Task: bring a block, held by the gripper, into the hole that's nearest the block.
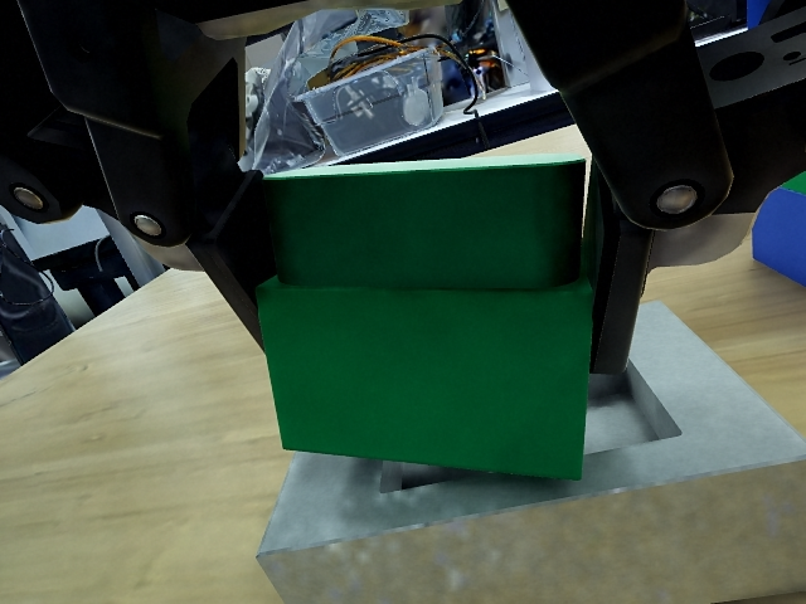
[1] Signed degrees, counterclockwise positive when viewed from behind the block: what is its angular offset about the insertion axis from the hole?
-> -10
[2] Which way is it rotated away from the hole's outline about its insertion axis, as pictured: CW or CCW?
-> CW
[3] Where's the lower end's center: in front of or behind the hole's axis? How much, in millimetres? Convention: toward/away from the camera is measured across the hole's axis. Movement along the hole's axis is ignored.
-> In front, 4.7 mm
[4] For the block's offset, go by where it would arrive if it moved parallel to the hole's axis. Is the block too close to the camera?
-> Yes.
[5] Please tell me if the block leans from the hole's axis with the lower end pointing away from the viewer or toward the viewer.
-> Toward
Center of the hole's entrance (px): (510, 416)
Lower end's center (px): (433, 421)
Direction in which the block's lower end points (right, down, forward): [0.07, 0.94, 0.33]
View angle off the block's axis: 56°
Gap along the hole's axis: 8.6 mm
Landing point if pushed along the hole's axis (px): (443, 449)
